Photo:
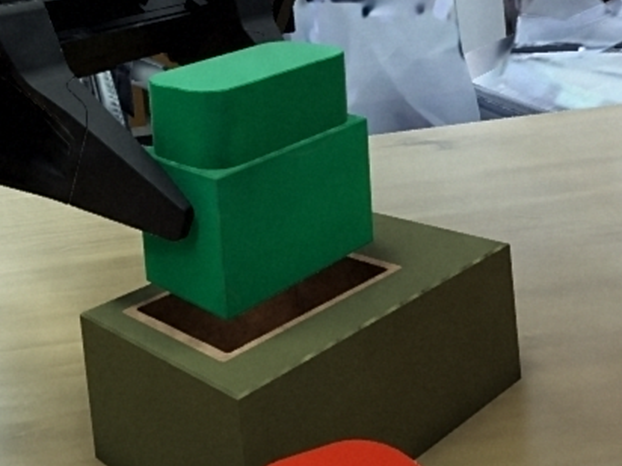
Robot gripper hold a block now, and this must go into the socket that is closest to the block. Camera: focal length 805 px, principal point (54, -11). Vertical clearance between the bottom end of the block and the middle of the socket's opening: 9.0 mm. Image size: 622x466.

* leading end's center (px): (262, 259)
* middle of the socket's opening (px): (264, 288)
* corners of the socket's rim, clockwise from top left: (134, 309), (291, 240), (390, 269), (227, 354)
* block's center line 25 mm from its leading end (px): (256, 177)
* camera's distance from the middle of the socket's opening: 25.7 cm
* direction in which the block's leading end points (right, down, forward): [0.10, 0.99, 0.12]
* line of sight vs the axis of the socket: 66°
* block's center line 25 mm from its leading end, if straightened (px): (253, 175)
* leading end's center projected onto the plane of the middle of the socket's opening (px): (265, 290)
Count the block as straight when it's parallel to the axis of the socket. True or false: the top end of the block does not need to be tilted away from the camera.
False
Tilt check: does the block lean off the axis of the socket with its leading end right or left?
left
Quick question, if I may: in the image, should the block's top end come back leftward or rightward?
It should come back 2° leftward.
